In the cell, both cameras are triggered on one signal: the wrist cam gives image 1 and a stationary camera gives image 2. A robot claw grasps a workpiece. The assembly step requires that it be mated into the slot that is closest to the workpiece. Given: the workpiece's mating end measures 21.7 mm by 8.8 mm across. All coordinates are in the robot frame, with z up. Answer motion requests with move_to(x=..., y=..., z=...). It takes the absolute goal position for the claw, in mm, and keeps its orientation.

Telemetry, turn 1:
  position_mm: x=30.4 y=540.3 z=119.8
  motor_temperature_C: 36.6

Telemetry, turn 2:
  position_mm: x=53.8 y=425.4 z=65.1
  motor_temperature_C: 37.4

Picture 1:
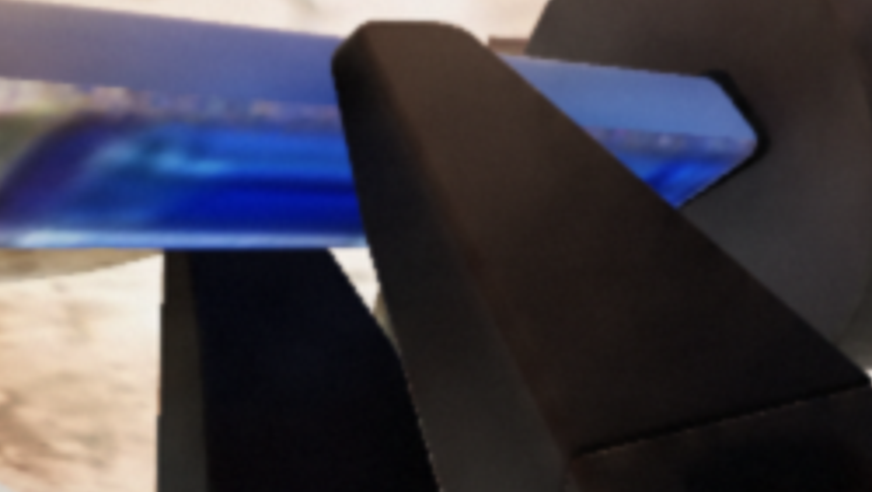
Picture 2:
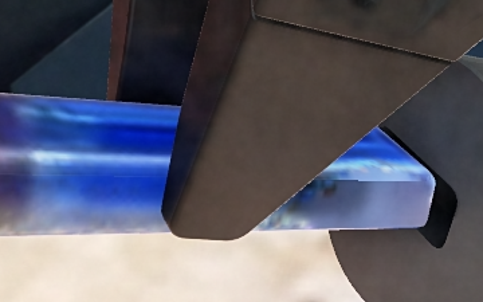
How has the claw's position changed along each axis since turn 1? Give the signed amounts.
x=23.4 y=-114.9 z=-54.7
